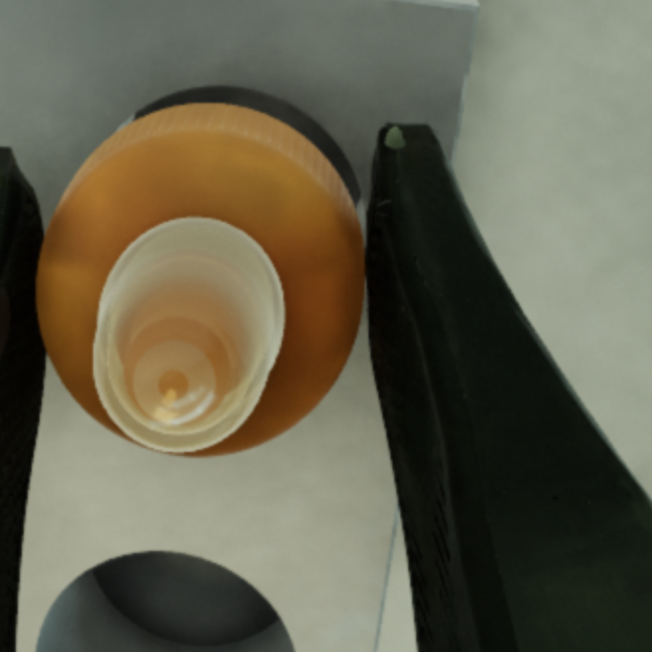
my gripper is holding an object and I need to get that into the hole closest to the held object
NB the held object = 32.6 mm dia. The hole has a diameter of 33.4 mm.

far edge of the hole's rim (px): (177, 349)
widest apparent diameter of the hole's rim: 284 px
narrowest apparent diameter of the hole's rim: 269 px
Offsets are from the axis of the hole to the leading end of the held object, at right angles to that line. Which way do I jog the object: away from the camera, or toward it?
away
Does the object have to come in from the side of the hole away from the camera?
No
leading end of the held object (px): (207, 258)
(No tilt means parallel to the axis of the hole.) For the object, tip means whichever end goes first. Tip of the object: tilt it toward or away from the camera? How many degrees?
Toward, 13°
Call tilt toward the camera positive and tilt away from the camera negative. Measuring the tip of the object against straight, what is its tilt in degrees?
-13°
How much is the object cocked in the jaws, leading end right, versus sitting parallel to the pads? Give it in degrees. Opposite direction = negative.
2
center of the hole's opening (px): (222, 224)
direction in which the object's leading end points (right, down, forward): [0.02, 0.04, 1.00]
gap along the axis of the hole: 17 mm
